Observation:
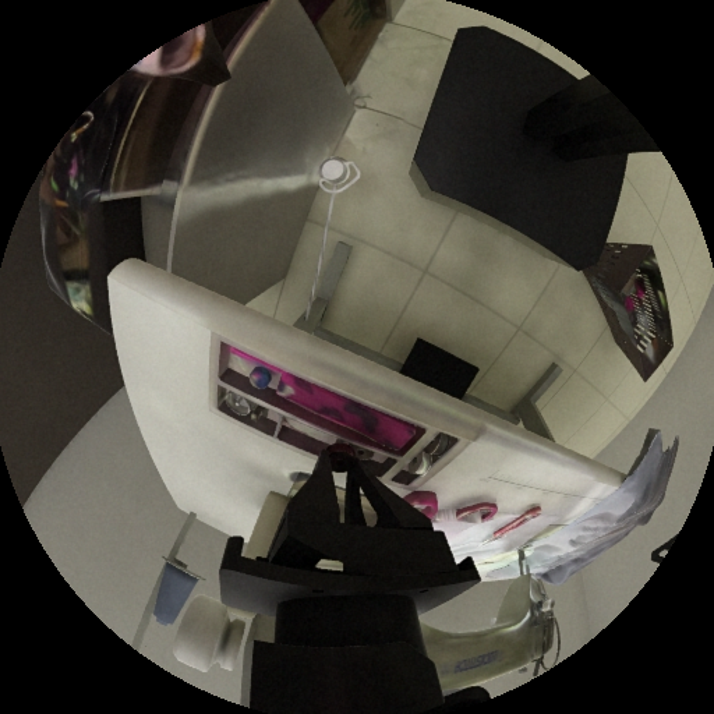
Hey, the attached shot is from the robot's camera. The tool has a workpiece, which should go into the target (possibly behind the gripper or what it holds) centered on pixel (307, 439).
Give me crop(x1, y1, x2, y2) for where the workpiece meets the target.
crop(200, 280, 450, 530)
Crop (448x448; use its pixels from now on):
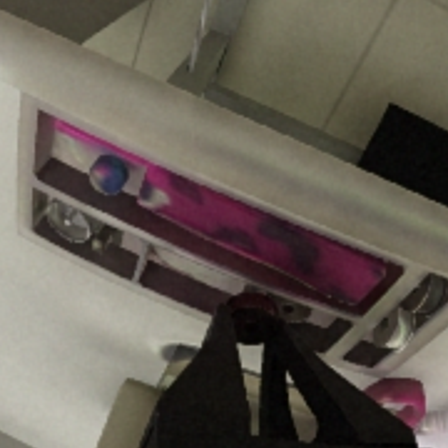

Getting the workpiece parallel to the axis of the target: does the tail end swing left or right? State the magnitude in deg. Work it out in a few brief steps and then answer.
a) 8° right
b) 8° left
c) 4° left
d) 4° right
Leading end at (250, 311)
10 mm back along its center line: (250, 330)
If it were straight, that would be at (246, 332)
The difference has a component of 3.8 px right
At about 2.77 px/mm, that's 3.8 / 2.77 = 1.4 mm
Its tail end leans asin(1.4 / 10) = 8° that way, so its leading end points left
Answer: b

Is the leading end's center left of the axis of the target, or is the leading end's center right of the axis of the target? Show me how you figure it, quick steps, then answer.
Leading end at (250, 311), target at (192, 286)
Gap along the axis ≈ 9.7 mm
Pushed straight in, it lands at (255, 291)
Its miss has a component of 62.1 px right
Scale that way ≈ 2.52 px/mm
Offset = 62.1 / 2.52 = 24.6 mm
Answer: Right

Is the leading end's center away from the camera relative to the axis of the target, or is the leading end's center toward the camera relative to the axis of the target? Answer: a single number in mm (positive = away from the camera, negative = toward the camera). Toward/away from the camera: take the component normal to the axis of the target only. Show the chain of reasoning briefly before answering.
Leading end at (250, 311), target at (192, 286)
Gap along the axis ≈ 9.7 mm
Pushed straight in, it lands at (255, 291)
Its miss has a component of 12.6 px toward the camera
Scale that way ≈ 1.51 px/mm
Offset = 12.6 / 1.51 = 8.3 mm
Answer: -8.3

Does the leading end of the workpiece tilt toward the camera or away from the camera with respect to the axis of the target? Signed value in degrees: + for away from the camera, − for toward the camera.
+10

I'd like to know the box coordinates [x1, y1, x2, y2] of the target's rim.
[136, 242, 255, 322]

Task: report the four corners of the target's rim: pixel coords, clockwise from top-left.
(148, 242), (255, 287), (231, 322), (136, 283)
